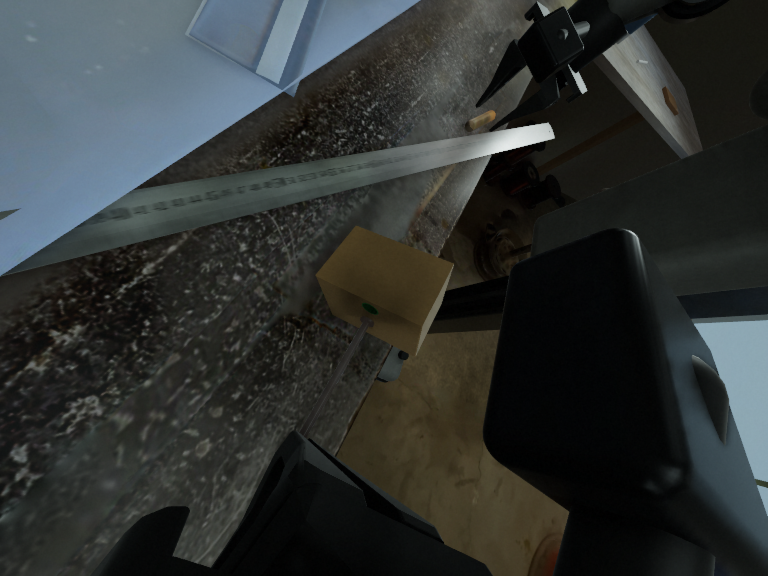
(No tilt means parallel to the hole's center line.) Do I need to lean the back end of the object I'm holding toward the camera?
No.
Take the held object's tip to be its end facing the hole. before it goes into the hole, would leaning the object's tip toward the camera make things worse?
no
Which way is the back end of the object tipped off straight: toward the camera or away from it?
The back end is tipped toward the camera.
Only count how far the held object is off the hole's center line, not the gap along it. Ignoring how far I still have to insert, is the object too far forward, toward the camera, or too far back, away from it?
It's too far back.
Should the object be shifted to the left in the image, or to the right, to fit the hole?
It should be shifted to the left.
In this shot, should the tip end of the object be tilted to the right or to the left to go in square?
It should be tilted to the right.
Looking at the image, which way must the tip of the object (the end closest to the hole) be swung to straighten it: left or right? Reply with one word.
right
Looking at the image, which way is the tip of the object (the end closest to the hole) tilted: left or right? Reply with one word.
left
